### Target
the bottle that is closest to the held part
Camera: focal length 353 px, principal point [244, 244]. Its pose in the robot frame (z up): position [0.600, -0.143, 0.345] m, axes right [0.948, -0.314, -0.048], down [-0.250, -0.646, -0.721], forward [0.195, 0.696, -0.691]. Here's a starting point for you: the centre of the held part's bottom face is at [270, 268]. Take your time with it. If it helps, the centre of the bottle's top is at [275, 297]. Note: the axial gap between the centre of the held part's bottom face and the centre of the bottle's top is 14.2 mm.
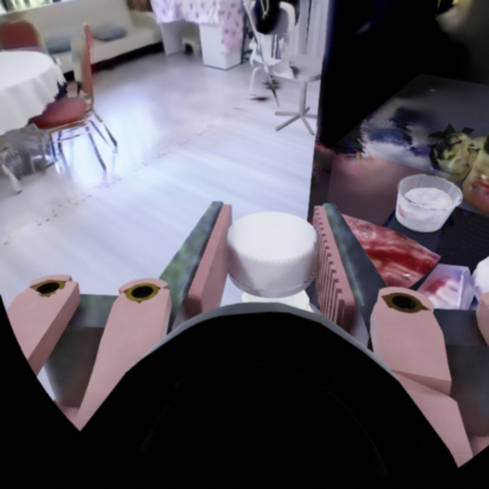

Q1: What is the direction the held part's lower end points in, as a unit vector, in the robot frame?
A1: [-0.08, -0.15, -0.99]
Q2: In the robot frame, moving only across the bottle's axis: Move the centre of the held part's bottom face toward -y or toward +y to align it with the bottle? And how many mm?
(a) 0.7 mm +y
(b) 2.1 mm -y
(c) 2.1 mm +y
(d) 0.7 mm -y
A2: b
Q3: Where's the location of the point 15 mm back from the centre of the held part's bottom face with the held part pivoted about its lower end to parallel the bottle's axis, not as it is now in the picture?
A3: [271, 236]
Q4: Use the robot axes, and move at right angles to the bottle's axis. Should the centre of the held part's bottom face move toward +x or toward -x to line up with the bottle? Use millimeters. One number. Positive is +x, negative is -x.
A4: 1.0
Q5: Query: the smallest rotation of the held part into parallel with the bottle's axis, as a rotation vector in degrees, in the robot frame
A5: [9, -5, 0]
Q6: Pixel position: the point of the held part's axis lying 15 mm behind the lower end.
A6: [271, 232]
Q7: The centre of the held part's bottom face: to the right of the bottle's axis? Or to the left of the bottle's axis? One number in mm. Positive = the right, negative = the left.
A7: -1.7
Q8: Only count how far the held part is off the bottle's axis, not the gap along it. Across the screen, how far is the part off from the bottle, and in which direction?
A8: 1.7 mm to the left
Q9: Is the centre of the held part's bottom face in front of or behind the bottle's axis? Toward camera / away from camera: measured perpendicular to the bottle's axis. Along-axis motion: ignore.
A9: Behind
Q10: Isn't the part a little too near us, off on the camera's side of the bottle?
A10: No
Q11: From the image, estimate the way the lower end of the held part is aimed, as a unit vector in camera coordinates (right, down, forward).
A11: [0.02, 0.83, 0.56]
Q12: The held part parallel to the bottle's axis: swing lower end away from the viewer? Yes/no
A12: Yes
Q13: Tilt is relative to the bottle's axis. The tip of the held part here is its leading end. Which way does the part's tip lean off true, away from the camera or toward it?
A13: Toward
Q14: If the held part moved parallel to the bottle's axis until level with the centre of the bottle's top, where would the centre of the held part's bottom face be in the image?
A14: [270, 294]
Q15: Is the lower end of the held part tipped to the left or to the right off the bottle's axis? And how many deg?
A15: Left, 1°
